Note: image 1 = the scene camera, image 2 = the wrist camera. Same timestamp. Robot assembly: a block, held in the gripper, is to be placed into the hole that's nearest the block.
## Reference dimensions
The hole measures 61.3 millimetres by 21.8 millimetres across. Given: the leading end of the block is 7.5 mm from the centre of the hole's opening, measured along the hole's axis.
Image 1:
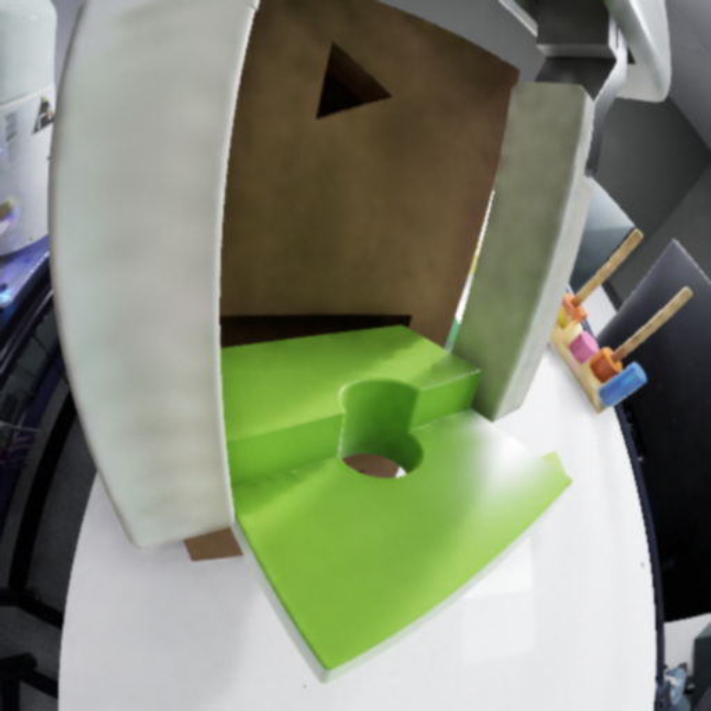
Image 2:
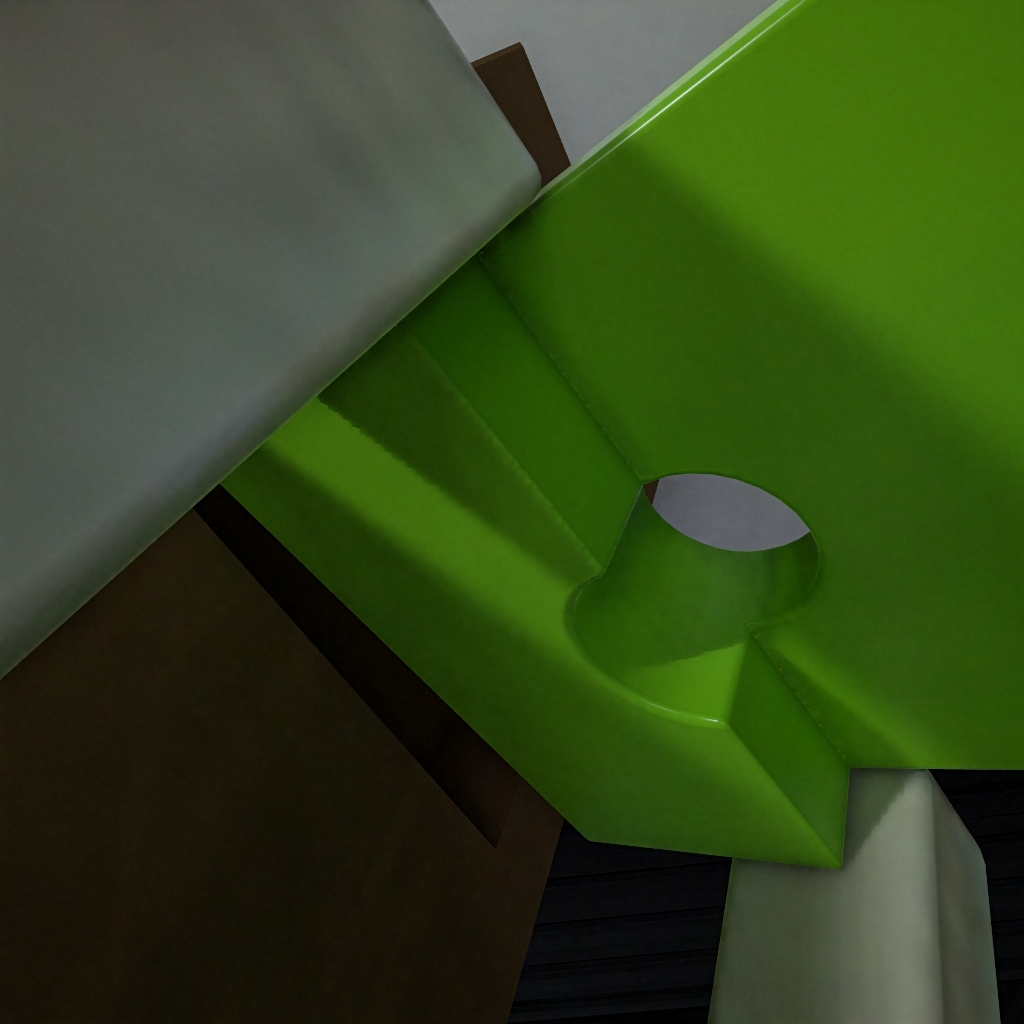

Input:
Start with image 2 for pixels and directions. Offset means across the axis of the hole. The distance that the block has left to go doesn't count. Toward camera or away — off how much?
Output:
2.0 mm away from the camera.

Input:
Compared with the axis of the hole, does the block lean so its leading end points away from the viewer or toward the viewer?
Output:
away

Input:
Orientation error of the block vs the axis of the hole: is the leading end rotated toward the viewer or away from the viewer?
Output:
away

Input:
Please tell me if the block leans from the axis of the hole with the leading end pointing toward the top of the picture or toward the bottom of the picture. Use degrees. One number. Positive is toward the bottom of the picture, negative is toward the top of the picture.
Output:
4

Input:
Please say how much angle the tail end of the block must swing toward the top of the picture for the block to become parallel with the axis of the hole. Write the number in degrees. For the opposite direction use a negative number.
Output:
-4

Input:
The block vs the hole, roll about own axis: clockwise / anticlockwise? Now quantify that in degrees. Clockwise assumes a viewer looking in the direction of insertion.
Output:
0 deg
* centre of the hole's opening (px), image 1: (303, 351)
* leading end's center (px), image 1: (305, 372)
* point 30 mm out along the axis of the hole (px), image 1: (342, 430)
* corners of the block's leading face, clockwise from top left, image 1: (181, 353), (402, 324), (389, 384), (191, 430)
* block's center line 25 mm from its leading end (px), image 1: (363, 430)
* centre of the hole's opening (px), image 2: (405, 618)
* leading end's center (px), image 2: (467, 612)
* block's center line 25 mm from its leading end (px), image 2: (655, 569)
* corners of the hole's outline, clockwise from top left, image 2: (151, 461), (297, 341), (545, 704), (495, 849)
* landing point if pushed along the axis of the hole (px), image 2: (416, 617)
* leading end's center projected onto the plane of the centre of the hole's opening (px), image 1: (298, 356)
